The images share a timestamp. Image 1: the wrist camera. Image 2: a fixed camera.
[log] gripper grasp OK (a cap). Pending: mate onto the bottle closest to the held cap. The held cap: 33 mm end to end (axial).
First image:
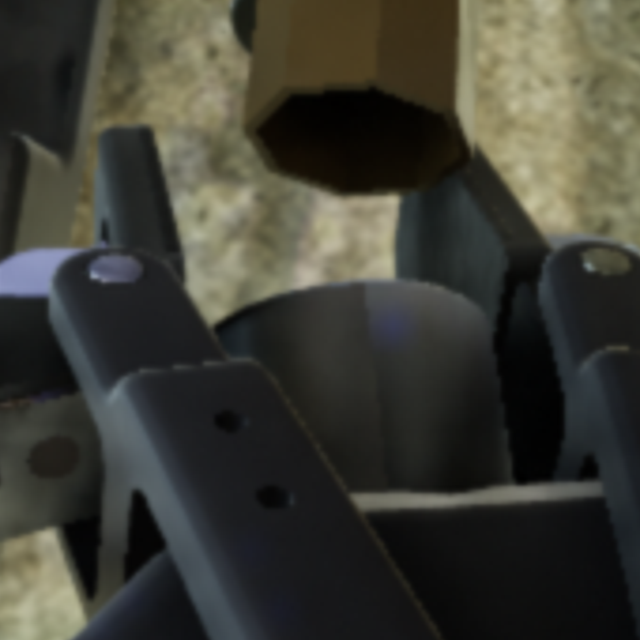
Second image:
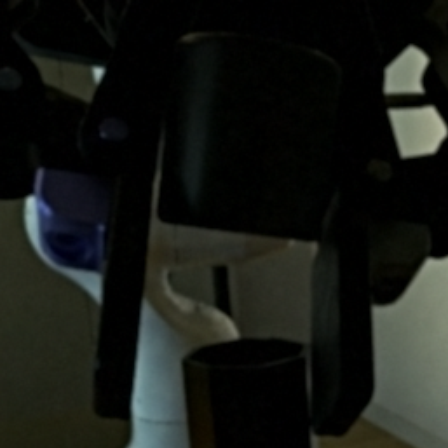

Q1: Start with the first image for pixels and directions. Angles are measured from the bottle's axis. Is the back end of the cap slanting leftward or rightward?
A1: It slants rightward.

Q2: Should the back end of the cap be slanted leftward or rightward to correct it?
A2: It should be slanted leftward.

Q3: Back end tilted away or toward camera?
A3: toward
